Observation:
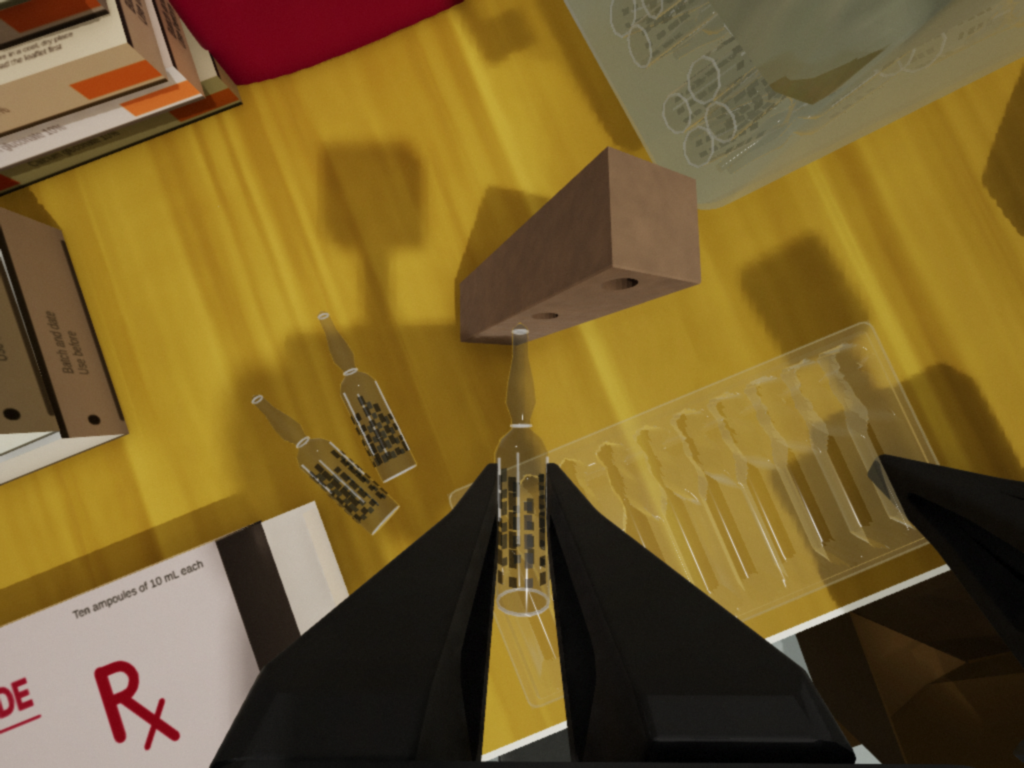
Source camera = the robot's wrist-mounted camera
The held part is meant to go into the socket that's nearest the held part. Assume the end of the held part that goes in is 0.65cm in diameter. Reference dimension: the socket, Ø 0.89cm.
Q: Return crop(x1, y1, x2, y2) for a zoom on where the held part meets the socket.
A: crop(460, 270, 600, 410)
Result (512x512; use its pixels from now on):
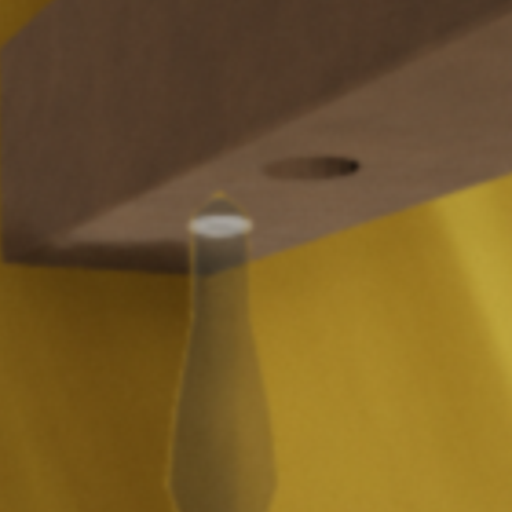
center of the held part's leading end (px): [219, 191]
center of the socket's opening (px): [310, 168]
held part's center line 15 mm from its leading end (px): [221, 366]
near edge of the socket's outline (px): [311, 156]
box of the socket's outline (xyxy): [260, 156, 359, 180]
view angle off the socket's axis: 76 degrees
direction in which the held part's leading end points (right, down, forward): [-0.01, -1.00, 0.07]
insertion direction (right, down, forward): [-0.02, -1.00, 0.06]
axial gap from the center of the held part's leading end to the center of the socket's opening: 2.9 mm
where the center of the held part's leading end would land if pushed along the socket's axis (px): [218, 157]
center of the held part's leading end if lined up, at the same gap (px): [310, 201]
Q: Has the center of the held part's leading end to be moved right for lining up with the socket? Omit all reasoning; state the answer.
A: yes
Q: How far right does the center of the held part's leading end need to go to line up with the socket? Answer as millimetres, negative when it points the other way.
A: 7.9
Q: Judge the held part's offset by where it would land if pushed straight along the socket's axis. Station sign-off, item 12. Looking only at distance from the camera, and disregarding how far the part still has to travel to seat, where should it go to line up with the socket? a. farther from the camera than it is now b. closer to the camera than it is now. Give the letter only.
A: a
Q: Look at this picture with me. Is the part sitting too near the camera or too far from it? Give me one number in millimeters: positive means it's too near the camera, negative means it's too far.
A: +5.2 mm
